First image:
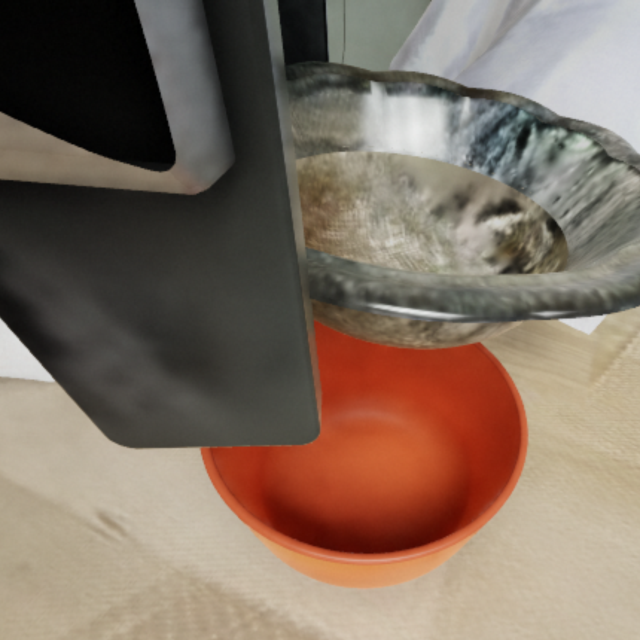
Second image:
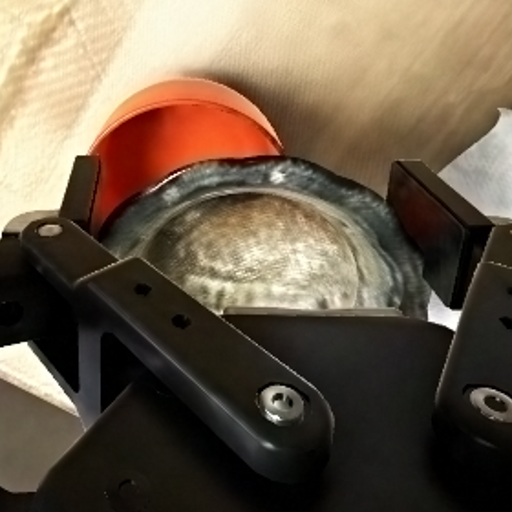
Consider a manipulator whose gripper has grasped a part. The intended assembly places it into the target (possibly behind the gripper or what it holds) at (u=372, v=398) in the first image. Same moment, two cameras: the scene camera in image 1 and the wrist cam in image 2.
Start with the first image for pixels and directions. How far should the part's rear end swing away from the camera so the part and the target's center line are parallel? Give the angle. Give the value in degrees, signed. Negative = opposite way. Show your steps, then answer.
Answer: Leading end at (403,292)
20 mm back along its center line: (415,194)
If it were straight, that would be at (415,194)
The difference has a component of 0.4 px farther from the camera
At about 2.37 px/mm, that's 0.4 / 2.37 = 0.2 mm
Its rear end leans asin(0.2 / 20) = 1° that way, so its leading end points closer to the camera
Answer: -1
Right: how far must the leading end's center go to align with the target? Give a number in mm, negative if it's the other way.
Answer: -4.9
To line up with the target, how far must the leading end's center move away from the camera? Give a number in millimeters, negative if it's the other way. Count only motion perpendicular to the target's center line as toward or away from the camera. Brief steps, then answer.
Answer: The first image: leading end at (403,292), target at (372,398)
The second image: leading end at (241,255), target at (185,205)
Let g be the gap along the axis, d the offset away from the first image's camera, and s the offset to the right in the first image
s ≈ 4.9 mm
In the first image it looks 24.6 mm out along the axis: 0.64 g + 0.77 d - 0.04 s = 24.6
In the second image it looks 17.6 mm across the axis (right is positive): 0.99 d - 0.15 s = 17.6
Solving: g = 16.5 mm, d = 18.5 mm
Answer: -18.5
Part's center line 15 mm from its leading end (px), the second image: (245,286)
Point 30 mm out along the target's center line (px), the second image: (183,256)
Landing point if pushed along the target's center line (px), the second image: (237,227)
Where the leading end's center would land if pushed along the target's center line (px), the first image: (397,347)
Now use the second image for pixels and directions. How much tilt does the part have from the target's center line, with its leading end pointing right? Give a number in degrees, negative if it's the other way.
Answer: 0
